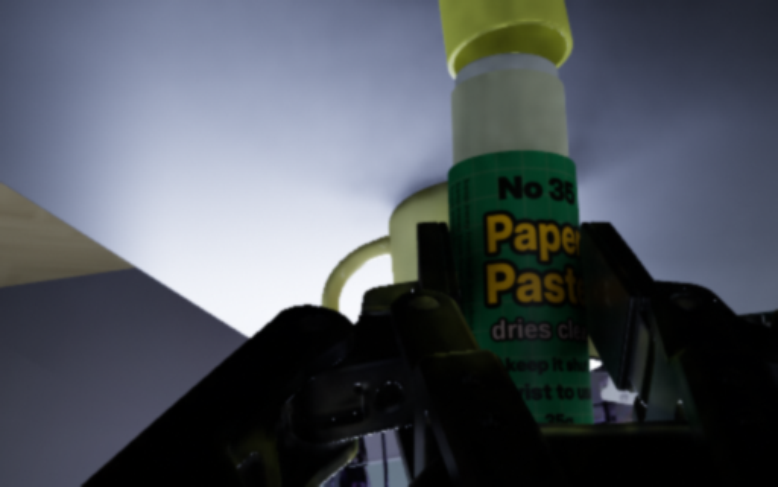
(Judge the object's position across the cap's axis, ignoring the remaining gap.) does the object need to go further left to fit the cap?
no
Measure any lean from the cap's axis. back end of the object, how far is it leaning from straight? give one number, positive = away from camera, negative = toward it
+3°
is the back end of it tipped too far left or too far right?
left
